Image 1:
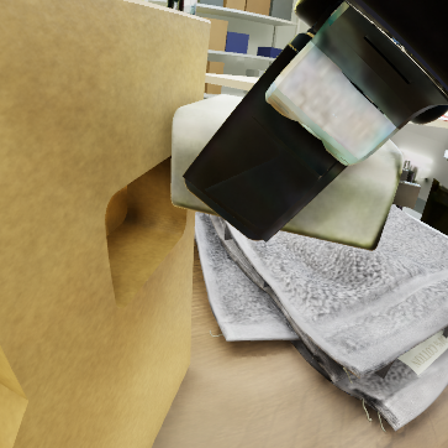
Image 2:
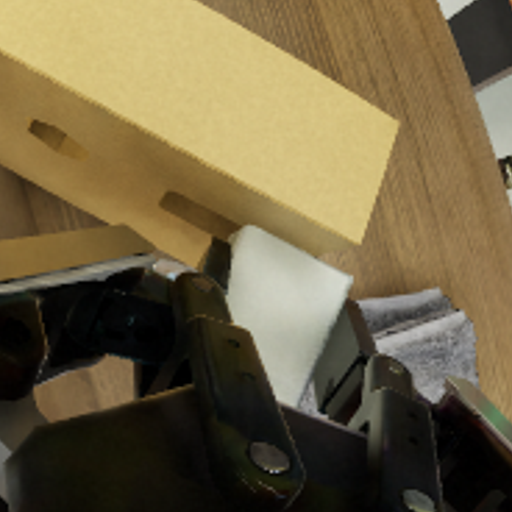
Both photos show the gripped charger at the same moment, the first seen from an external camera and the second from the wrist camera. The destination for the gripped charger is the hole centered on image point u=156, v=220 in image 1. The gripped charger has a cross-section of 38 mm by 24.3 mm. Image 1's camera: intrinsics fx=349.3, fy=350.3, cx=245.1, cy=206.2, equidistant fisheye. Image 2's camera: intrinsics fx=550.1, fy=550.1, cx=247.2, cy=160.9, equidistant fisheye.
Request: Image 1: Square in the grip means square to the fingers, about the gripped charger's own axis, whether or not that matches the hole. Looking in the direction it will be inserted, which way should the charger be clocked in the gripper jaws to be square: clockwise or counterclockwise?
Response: Counterclockwise
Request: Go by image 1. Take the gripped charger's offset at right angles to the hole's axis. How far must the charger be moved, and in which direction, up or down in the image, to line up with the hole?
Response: 20 mm down
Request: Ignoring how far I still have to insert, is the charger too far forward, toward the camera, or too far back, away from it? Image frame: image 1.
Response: It's too far back.
